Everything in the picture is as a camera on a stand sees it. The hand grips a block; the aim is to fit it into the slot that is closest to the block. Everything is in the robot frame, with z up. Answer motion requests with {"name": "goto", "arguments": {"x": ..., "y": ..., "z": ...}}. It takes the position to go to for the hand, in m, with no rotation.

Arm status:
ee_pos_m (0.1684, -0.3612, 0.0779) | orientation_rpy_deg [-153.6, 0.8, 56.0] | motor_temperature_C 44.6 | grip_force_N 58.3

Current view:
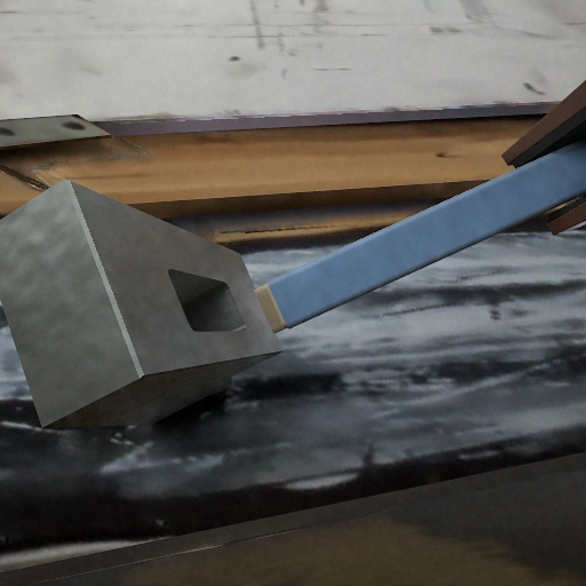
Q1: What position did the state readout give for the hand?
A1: (0.1684, -0.3612, 0.0779)
